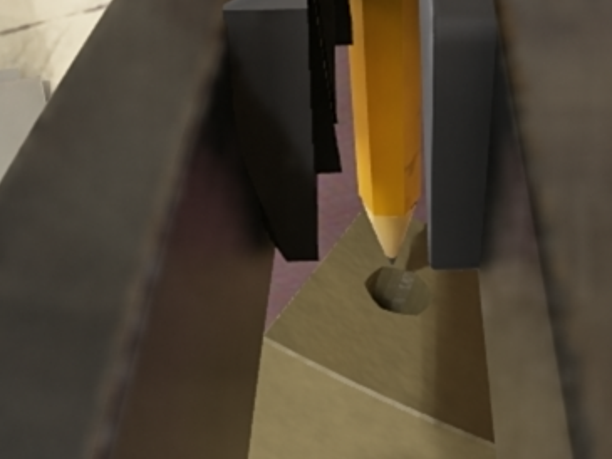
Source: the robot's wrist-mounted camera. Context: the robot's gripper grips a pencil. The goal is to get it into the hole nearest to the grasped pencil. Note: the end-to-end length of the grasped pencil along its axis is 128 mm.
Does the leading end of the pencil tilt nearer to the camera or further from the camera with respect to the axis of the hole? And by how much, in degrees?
Further, 18 deg

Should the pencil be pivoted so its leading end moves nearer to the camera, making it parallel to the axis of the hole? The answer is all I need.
Yes

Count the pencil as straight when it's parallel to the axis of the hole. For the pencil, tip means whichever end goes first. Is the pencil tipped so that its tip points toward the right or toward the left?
Its tip points toward the right.

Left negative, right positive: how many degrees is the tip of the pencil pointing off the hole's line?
12°

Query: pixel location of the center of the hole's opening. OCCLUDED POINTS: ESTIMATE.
[399, 290]

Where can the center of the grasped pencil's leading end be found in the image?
[392, 263]

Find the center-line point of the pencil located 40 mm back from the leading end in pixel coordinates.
[385, 71]

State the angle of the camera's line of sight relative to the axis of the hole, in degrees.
47 deg

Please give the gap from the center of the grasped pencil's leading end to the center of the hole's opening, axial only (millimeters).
5.6 mm

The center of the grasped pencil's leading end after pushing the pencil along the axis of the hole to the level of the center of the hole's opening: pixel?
[382, 288]
